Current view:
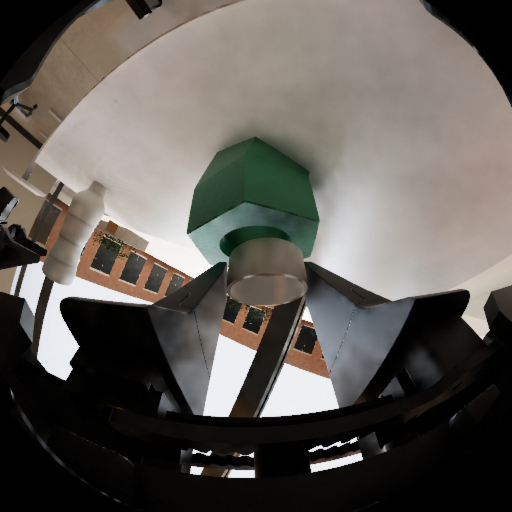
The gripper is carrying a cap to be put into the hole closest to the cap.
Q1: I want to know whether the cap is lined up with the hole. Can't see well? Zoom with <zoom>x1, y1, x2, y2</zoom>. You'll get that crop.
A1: <zoom>190, 160, 380, 350</zoom>
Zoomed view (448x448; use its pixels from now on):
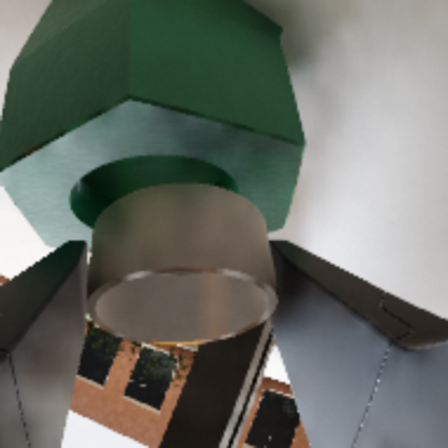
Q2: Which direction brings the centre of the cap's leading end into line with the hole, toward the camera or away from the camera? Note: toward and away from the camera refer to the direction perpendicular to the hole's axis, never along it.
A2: Away
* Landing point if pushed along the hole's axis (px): (177, 194)
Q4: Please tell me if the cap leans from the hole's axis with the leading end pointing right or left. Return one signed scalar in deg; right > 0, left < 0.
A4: 1
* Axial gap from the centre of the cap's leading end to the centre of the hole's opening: 9.4 mm
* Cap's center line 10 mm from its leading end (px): (181, 271)
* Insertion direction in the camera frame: [-0.03, -0.89, 0.45]
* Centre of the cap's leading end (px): (179, 231)
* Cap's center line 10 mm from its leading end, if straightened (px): (182, 273)
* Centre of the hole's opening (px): (154, 204)
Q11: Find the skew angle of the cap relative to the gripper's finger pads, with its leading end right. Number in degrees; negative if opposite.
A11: 1
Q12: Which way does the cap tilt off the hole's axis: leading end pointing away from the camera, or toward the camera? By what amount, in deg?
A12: 6° away
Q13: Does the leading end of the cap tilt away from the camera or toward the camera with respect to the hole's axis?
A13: Away
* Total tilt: 6°
